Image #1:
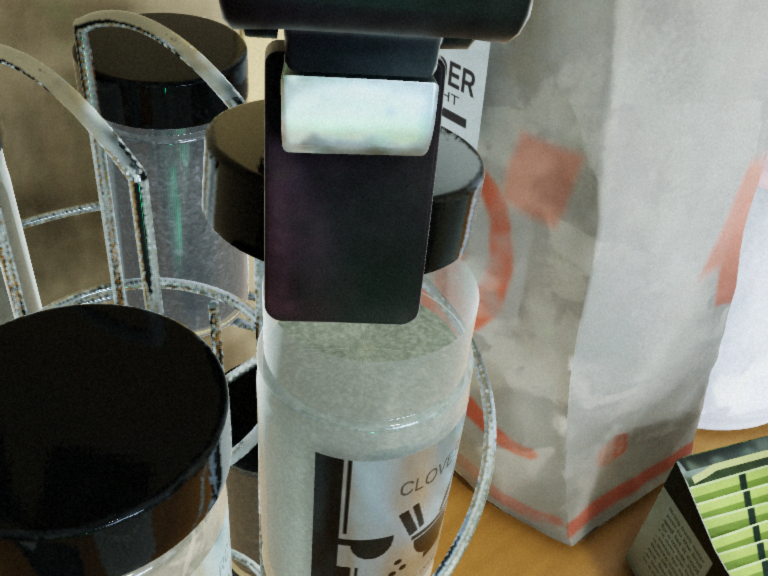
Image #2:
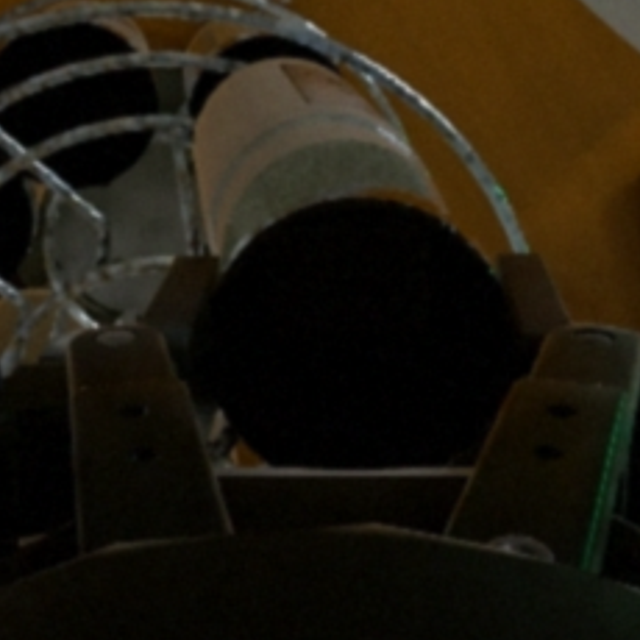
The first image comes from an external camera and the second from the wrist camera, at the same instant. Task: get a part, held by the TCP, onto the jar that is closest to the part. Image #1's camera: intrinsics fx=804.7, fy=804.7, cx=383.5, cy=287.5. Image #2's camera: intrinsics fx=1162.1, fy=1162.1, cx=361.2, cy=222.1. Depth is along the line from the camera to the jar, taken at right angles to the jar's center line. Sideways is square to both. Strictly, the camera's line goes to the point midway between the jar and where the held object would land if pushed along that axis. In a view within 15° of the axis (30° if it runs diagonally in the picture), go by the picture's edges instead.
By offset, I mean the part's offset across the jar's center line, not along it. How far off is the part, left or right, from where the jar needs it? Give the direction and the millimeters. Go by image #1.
6.8 mm left
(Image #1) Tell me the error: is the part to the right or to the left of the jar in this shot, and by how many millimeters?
To the left, 6.8 millimeters
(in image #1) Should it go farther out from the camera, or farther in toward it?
Farther out from the camera, 0.7 mm.
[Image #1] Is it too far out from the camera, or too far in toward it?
Too far in toward the camera, 0.7 mm.
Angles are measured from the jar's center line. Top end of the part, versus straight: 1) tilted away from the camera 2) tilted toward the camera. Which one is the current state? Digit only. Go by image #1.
1
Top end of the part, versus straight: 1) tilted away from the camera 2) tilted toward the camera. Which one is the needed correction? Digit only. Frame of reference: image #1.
2
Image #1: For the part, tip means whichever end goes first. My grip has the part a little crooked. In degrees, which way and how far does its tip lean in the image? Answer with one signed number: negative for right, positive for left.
3°
